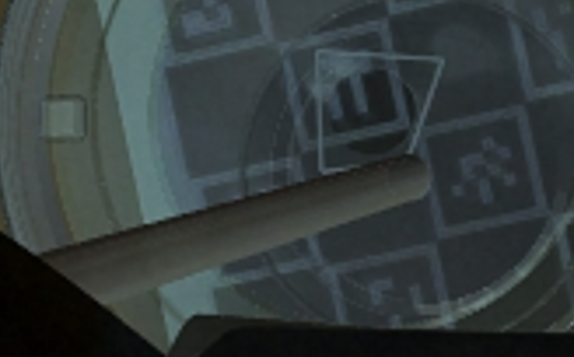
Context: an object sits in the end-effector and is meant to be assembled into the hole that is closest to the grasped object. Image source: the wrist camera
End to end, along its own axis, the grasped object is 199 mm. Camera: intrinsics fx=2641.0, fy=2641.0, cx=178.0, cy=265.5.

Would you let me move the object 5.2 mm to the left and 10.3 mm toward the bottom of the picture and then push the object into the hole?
No. That move goes the wrong way. Swing the object's tail end 10.3° to the right and 6.4° toward the top of the picture, pivoting on its leading end. Shift the object 5.2 mm to the left and 10.3 mm toward the top of the picture. Then slide it straight in.
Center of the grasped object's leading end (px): [408, 176]
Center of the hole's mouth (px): [372, 99]
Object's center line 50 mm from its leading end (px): [292, 212]
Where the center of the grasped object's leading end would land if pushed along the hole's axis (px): [412, 179]
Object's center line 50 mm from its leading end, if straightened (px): [374, 159]
